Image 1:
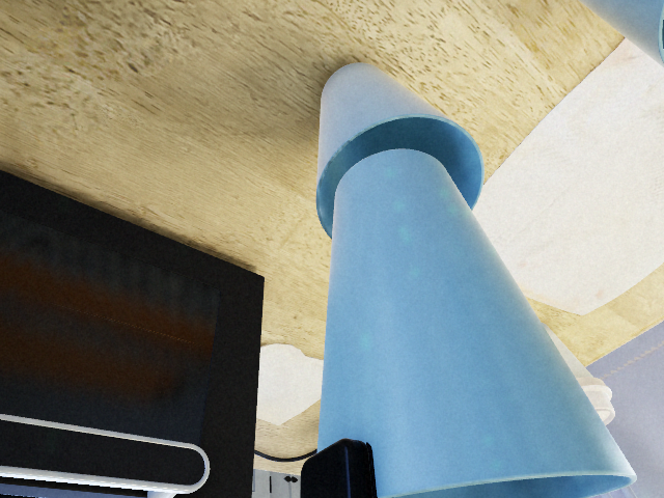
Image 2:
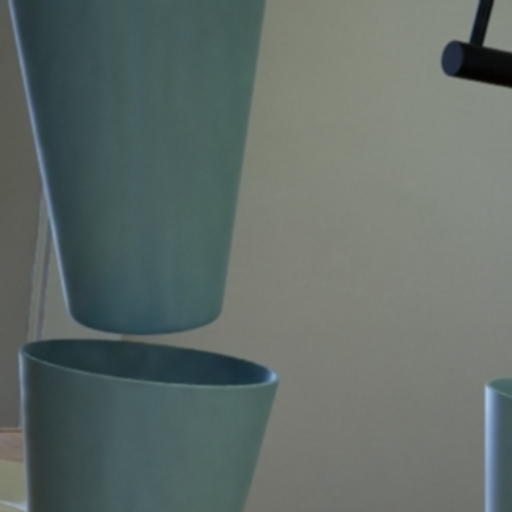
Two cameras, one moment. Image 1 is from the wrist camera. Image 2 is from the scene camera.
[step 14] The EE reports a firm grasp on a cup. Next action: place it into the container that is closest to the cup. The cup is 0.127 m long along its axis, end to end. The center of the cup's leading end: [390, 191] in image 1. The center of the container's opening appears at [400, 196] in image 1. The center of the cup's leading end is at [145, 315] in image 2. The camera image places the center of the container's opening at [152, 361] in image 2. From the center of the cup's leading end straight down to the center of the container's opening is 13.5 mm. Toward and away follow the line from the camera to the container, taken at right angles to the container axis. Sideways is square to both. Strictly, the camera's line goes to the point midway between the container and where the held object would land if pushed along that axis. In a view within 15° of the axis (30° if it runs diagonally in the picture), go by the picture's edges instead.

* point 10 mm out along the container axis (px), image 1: [406, 207]
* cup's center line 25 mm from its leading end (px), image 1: [400, 232]
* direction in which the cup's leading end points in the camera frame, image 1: [-0.09, -0.79, 0.61]
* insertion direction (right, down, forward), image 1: [-0.14, -0.66, 0.74]
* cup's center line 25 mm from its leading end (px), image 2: [144, 246]
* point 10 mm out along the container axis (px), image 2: [155, 332]
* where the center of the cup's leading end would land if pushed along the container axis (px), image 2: [141, 353]
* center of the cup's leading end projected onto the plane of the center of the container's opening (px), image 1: [384, 176]
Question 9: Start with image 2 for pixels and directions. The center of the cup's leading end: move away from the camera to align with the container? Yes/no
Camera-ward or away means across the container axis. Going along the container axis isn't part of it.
no
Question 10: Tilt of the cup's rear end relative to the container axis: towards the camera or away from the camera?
towards
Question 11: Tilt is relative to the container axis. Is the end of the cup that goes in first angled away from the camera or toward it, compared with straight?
away
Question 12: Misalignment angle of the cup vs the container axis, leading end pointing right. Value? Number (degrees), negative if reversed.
7
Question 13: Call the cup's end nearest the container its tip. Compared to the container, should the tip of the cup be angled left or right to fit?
Left.
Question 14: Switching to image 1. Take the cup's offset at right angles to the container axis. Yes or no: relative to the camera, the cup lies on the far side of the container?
No
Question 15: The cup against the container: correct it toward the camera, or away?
away
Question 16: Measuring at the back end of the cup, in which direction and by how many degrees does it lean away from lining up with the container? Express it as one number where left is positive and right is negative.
+7°
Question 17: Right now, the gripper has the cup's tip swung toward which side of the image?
Right
